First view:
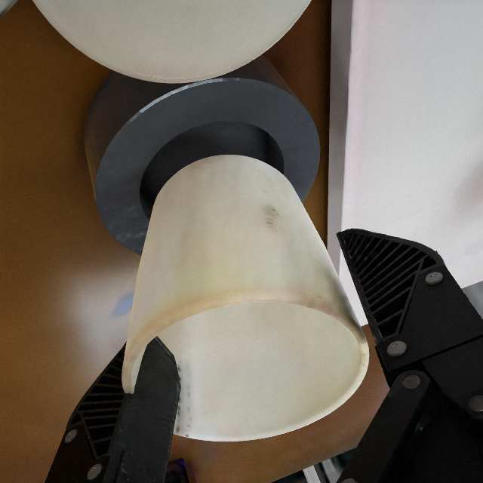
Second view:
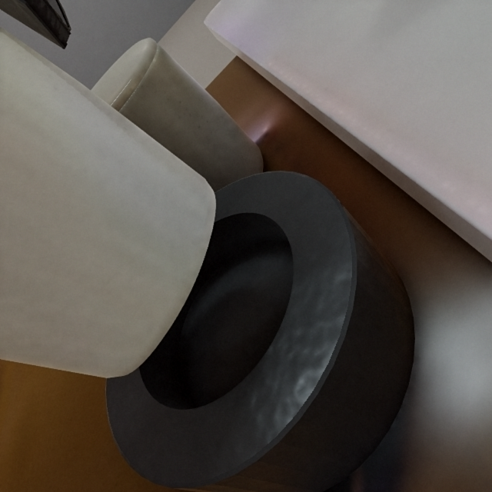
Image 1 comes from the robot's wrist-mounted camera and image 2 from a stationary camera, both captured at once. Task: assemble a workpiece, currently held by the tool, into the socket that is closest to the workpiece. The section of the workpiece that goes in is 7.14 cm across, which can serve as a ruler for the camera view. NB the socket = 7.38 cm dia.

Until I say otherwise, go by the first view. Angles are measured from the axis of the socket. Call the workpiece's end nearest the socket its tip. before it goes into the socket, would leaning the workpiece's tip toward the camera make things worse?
no

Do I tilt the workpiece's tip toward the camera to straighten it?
Yes.

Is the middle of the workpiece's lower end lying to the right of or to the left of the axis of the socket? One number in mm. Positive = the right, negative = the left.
-0.5

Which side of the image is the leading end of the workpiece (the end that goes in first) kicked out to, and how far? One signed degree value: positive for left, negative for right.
-10°
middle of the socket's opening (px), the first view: [214, 185]
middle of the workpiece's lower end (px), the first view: [225, 213]
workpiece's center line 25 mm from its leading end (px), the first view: [230, 248]
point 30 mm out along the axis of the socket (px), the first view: [233, 227]
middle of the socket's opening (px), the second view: [206, 299]
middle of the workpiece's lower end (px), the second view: [163, 275]
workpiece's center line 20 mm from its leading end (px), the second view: [104, 249]
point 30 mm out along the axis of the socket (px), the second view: [139, 259]
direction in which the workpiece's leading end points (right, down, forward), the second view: [0.79, 0.44, 0.42]
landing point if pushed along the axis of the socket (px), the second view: [205, 300]
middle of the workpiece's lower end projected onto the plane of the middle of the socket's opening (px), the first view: [213, 186]
